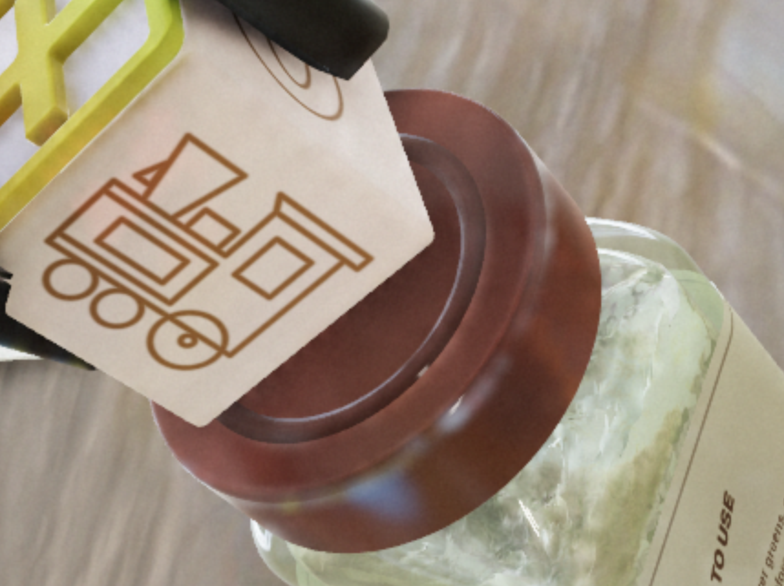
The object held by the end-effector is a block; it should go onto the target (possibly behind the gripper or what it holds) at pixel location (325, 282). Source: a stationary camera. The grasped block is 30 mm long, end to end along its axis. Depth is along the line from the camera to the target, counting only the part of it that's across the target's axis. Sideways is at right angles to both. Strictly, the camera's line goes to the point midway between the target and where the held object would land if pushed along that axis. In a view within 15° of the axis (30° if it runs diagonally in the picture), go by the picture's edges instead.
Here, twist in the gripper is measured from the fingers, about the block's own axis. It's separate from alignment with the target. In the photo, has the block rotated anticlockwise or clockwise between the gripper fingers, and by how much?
It has rotated 12.8° clockwise between the fingers.

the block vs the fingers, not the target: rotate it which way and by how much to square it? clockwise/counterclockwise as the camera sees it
counterclockwise, 12.8°

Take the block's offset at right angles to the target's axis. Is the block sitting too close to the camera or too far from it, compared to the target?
Too close

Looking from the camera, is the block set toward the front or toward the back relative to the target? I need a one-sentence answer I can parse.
It is set toward the front.

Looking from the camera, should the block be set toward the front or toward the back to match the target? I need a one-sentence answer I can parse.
It should be set toward the back.

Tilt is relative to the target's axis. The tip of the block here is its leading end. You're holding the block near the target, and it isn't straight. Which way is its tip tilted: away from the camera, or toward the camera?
toward

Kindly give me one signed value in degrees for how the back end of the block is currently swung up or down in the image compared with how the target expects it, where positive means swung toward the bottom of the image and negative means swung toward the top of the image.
+6.1°

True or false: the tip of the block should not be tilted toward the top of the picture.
True

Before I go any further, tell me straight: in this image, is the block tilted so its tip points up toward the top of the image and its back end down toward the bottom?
Yes
